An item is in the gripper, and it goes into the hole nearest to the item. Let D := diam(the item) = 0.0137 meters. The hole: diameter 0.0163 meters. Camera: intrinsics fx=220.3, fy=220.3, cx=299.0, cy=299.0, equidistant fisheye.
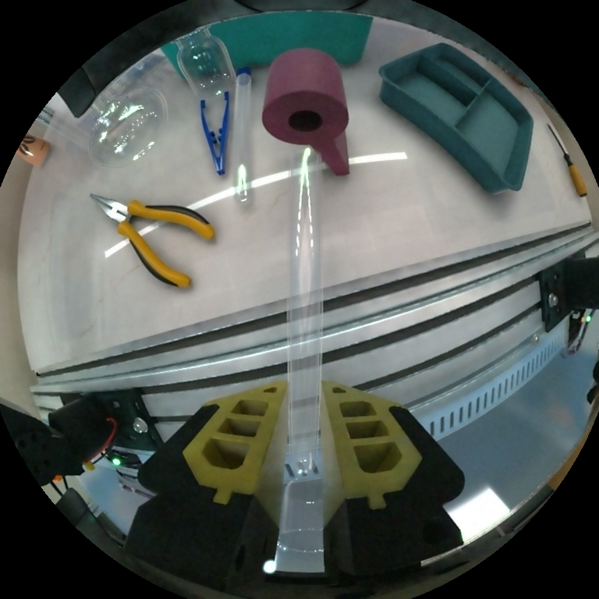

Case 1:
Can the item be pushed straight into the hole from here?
Yes. It's lined up and straight, so slide it straight in.
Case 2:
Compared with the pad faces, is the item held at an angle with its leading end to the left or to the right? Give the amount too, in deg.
0°
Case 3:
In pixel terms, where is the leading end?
[304, 156]
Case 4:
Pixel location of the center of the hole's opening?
[305, 121]
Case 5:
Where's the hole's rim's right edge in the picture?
[322, 121]
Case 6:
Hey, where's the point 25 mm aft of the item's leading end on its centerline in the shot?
[305, 207]
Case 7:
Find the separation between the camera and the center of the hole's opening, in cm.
11.6 cm
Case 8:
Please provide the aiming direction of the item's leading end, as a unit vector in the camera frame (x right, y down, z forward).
[0.00, -1.00, -0.05]
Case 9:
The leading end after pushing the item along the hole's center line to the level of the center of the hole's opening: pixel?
[304, 120]
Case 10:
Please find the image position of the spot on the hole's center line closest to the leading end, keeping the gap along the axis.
[305, 156]
